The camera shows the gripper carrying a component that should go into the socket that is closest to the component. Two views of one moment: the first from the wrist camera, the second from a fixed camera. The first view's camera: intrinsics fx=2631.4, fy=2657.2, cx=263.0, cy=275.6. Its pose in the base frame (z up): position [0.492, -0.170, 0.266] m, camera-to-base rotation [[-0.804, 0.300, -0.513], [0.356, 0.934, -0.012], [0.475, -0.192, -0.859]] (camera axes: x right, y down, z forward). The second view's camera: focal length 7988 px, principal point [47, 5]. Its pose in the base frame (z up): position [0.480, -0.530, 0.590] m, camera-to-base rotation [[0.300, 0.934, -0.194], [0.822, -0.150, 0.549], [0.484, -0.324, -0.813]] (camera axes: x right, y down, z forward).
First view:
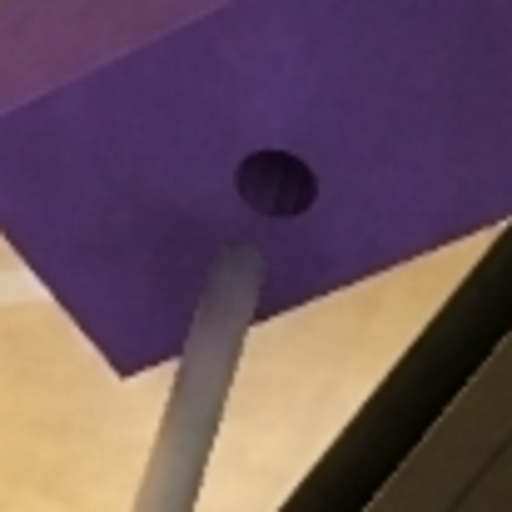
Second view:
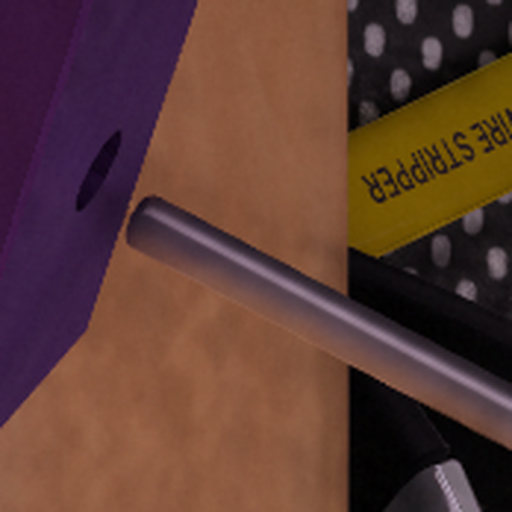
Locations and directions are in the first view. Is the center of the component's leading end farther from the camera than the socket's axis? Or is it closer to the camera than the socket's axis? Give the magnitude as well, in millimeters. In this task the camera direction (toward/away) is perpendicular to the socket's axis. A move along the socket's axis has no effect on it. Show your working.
The first view: leading end at [241, 259], socket at [276, 184]
The second view: leading end at [134, 216], socket at [98, 171]
Let g be the gap along the axis, d the offset away from the first view's camera, and s the offset to the right in the first view
s ≈ -0.9 mm
In the first view it looks 7.2 mm out along the axis: 0.62 g + 0.78 d = 7.2
In the second view it looks 4.3 mm out along the axis: 0.98 g + 0.2 d + 0.03 s = 4.3
Solving: g = 3.0 mm, d = 6.8 mm
So: farther, 6.8 mm
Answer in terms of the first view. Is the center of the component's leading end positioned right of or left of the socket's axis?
left
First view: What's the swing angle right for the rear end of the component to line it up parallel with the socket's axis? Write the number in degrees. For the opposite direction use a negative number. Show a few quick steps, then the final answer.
Leading end at [241, 259]
20 mm back along its center line: [197, 405]
If it were straight, that would be at [194, 409]
The difference has a component of 1.2 px right
At about 12.13 px/mm, that's 1.2 / 12.13 = 0.1 mm
Its rear end leans asin(0.1 / 20) = 0° that way
So: 0
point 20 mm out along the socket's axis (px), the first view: [230, 330]
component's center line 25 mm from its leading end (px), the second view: [405, 359]
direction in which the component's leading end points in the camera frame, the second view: [-0.86, -0.45, 0.24]
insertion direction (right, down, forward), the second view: [-0.86, -0.46, 0.22]
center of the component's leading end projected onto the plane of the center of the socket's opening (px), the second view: [102, 199]
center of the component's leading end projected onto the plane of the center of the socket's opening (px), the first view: [248, 238]
